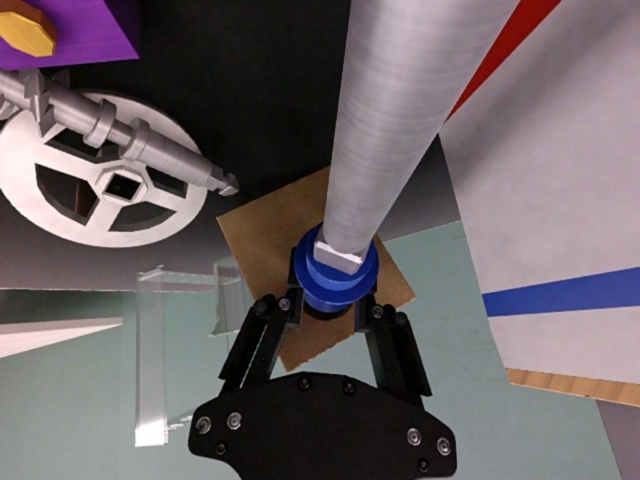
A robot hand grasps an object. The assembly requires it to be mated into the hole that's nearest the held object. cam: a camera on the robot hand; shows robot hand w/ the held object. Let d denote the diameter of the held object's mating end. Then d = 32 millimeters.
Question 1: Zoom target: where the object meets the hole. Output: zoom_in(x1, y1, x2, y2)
zoom_in(220, 140, 450, 370)
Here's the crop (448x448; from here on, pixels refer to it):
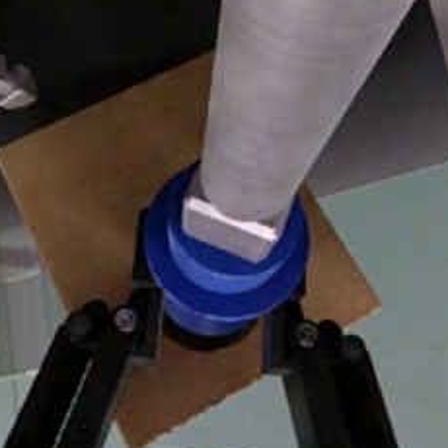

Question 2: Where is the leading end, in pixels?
(211, 278)

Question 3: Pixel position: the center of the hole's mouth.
(206, 290)

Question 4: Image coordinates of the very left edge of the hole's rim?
(147, 290)

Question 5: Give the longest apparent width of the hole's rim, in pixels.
119 px

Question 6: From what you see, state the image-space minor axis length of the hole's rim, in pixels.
117 px

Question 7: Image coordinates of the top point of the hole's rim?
(206, 233)

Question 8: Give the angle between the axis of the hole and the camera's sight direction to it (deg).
7.0°

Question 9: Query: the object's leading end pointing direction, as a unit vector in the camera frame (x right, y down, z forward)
[-0.04, 0.35, 0.93]

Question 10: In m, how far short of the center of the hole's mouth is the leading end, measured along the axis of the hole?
Hard to tell when looking along the axis: about 0.000 to 0.010 m. A look from the side would help.

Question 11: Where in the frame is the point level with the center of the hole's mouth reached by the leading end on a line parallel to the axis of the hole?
(210, 282)

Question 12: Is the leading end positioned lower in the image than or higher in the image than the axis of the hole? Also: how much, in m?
higher, 0.003 m

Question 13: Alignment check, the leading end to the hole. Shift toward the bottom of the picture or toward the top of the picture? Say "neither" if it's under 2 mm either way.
down

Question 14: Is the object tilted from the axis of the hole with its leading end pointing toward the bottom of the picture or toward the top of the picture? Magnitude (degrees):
down, 3.5°

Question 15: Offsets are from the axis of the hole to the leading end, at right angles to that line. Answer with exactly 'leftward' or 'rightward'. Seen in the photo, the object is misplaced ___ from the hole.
rightward

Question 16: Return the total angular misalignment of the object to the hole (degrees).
3.6°
